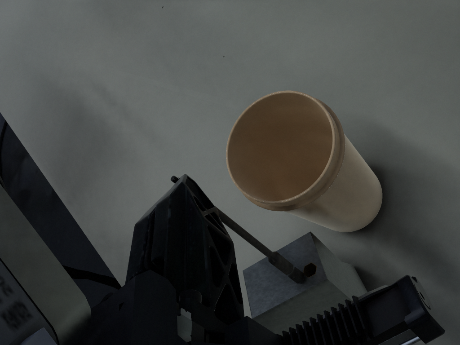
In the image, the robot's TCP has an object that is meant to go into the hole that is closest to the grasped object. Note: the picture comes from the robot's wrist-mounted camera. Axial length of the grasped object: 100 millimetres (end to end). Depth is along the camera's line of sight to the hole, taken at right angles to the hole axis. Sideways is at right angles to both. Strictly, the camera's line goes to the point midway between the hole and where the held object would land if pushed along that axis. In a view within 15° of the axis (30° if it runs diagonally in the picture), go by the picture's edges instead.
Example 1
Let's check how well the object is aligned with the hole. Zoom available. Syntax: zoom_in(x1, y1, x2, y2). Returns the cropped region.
zoom_in(260, 210, 360, 310)
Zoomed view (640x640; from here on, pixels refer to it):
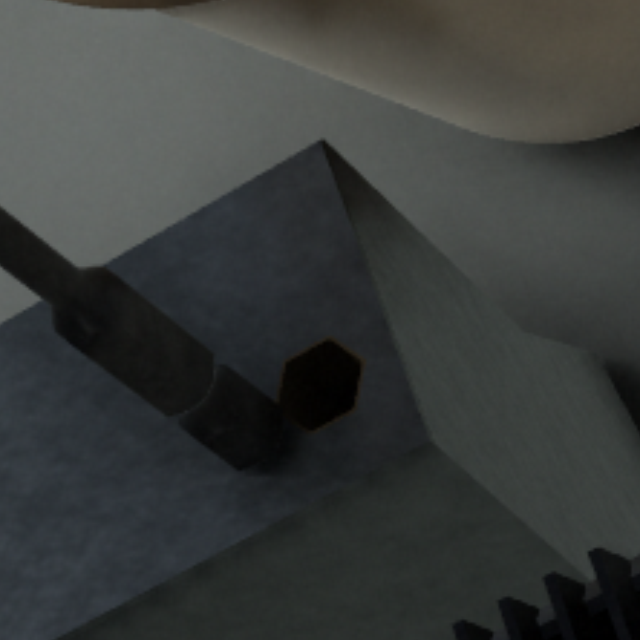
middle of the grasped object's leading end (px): (253, 434)
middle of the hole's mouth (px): (319, 384)
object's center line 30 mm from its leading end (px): (55, 279)
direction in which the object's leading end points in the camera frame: [0.59, 0.53, 0.60]
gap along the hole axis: 1 mm
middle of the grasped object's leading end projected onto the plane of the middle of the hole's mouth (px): (258, 439)

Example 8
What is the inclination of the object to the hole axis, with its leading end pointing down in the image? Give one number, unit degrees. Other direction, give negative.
-1

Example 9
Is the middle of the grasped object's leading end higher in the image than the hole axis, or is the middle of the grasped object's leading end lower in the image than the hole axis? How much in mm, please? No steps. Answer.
lower, 7 mm

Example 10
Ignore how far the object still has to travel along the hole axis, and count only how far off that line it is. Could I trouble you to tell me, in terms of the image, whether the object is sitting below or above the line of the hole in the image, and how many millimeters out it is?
Below, 7 mm

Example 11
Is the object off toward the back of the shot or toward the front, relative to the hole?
Toward the back

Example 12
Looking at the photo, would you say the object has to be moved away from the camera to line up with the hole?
No

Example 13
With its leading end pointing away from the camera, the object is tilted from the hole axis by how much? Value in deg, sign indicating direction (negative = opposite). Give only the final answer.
+2

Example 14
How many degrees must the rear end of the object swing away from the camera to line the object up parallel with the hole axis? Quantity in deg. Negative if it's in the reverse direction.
+2
